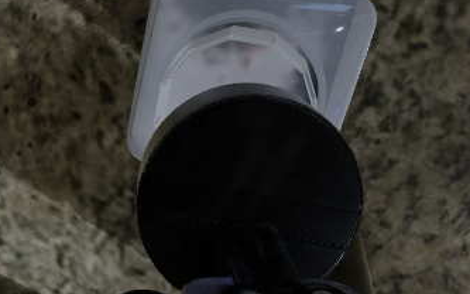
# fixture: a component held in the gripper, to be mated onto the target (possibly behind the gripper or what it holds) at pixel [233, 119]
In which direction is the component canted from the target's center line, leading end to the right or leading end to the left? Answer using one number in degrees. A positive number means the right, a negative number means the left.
-9
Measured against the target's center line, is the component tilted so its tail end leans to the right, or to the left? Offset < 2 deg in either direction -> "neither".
Right
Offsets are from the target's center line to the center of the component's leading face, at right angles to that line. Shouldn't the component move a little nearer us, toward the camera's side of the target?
Yes
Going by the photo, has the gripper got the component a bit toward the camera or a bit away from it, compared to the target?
A bit away from the camera, 10 mm.
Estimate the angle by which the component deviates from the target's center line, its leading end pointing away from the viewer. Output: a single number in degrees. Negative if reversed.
5
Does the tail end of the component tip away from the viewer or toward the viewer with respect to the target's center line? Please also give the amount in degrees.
5 deg toward
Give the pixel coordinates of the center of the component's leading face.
(238, 185)
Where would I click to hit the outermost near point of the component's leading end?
(258, 82)
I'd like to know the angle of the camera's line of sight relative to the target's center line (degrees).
16
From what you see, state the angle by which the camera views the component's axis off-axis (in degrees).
18
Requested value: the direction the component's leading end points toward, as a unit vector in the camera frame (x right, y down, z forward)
[0.08, -0.40, 0.91]
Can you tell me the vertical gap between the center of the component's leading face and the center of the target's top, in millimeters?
29
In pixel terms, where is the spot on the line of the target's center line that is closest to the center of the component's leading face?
(225, 148)
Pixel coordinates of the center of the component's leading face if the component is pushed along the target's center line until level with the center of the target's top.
(244, 152)
